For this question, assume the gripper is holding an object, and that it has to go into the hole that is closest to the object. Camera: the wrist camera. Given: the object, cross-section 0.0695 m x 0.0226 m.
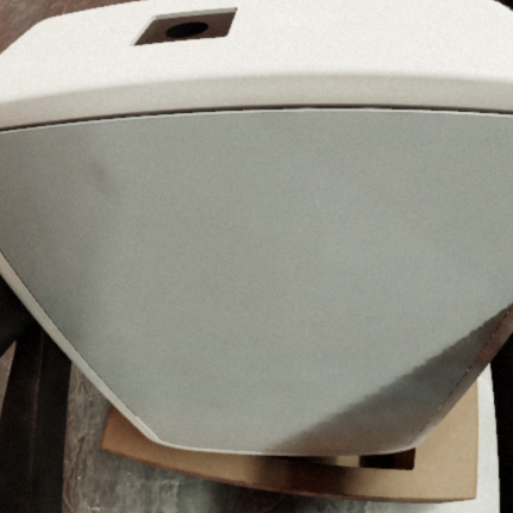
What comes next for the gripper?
Tilt the object's back end 6° toward the bottom of the picture, pivoting on its leading end. Roll it 7° clockwise, as seen from its back end. Move the object 3 mm toward the top of the picture. Then guide it straight in.
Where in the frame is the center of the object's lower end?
[285, 418]
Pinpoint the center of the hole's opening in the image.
[286, 411]
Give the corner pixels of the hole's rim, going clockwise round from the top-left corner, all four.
[172, 347], [419, 377], [414, 470], [149, 433]
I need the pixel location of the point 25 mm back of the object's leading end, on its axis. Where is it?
[281, 383]
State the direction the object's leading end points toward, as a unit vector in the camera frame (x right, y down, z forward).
[0.07, 0.70, 0.71]
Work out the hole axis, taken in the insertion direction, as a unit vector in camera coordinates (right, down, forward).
[0.07, 0.62, 0.78]
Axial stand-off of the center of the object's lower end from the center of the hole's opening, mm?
Hard to tell when looking along the axis: roughly 0 to 11 mm. A side view would settle it.
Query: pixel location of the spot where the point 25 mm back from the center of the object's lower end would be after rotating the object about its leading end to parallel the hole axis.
[281, 395]
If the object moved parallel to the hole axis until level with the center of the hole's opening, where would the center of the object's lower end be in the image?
[285, 420]
